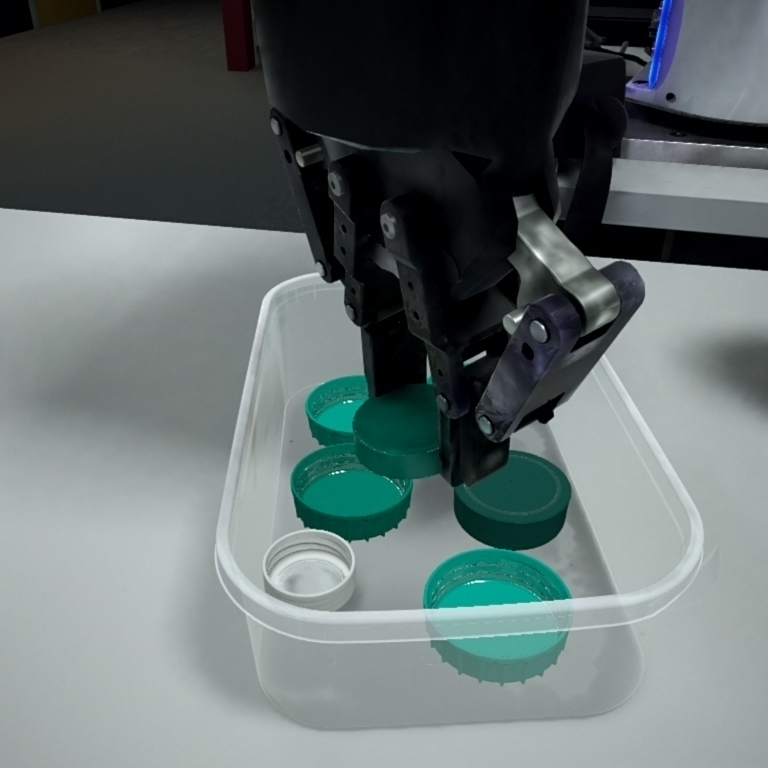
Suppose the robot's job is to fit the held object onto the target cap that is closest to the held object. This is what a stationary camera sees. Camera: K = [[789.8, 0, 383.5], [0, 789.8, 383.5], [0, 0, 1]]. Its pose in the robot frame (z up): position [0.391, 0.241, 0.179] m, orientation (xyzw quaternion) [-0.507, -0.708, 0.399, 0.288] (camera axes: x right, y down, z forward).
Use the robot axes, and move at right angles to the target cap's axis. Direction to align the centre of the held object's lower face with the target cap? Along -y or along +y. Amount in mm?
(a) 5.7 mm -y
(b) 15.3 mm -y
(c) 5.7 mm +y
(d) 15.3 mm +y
b
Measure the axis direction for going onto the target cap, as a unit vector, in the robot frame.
[0.00, 0.00, -1.00]
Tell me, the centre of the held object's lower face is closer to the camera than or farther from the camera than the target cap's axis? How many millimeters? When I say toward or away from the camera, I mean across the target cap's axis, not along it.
15.0 mm farther
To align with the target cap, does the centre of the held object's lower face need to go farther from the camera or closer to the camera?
closer
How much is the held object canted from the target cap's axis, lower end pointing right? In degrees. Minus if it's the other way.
+7
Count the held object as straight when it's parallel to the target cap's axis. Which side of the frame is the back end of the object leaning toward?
Left
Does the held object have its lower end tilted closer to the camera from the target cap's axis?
no
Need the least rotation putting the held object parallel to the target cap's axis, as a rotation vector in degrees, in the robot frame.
[-6, -5, 0]
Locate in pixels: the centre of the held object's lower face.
(414, 440)
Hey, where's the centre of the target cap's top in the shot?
(351, 476)
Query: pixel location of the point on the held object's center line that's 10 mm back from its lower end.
(411, 417)
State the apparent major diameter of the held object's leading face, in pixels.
119
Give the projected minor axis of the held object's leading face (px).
73
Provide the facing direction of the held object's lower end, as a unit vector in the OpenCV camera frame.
[0.12, 0.82, 0.56]
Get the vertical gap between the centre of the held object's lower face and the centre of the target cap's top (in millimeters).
4.4
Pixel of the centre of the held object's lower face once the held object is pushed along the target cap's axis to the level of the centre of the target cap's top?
(413, 450)
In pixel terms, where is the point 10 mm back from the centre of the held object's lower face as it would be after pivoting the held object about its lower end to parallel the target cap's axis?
(414, 416)
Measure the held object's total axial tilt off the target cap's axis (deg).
8
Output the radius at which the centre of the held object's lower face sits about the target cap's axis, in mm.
25.9
